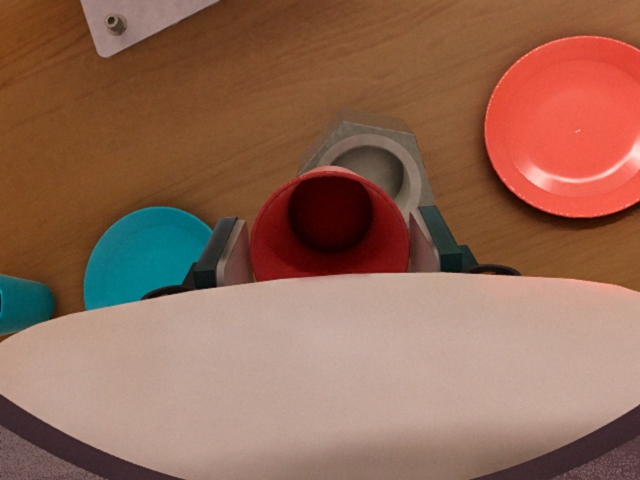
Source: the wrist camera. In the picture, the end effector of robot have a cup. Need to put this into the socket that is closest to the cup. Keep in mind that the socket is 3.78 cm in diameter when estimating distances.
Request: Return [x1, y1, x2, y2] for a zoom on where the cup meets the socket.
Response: [160, 50, 470, 360]
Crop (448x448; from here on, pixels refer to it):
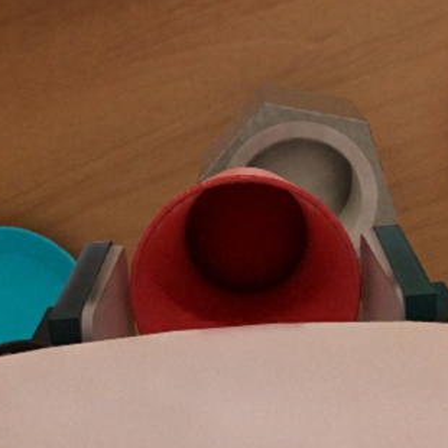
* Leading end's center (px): (245, 232)
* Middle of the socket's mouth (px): (298, 200)
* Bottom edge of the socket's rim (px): (296, 261)
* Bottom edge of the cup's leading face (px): (245, 295)
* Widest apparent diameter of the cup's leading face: 131 px
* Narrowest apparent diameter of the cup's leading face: 128 px
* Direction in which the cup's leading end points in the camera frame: [0.02, -0.24, 0.97]

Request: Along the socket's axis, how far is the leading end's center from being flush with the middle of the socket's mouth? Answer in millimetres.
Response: Can't tell exactly when looking along the axis: about 43 to 71 mm. A look from the side would help.
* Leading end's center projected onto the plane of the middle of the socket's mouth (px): (246, 181)
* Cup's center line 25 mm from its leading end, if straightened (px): (245, 265)

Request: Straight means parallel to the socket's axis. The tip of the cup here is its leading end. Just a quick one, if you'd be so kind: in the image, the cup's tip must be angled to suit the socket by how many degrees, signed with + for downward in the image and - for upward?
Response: -5°

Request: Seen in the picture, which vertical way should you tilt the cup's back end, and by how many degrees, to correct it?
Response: Down, 5°

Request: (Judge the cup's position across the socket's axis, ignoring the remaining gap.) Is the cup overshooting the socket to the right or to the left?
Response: left

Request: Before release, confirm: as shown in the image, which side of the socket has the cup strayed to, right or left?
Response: Left

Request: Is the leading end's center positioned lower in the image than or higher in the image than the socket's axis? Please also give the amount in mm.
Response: 5.7 mm higher
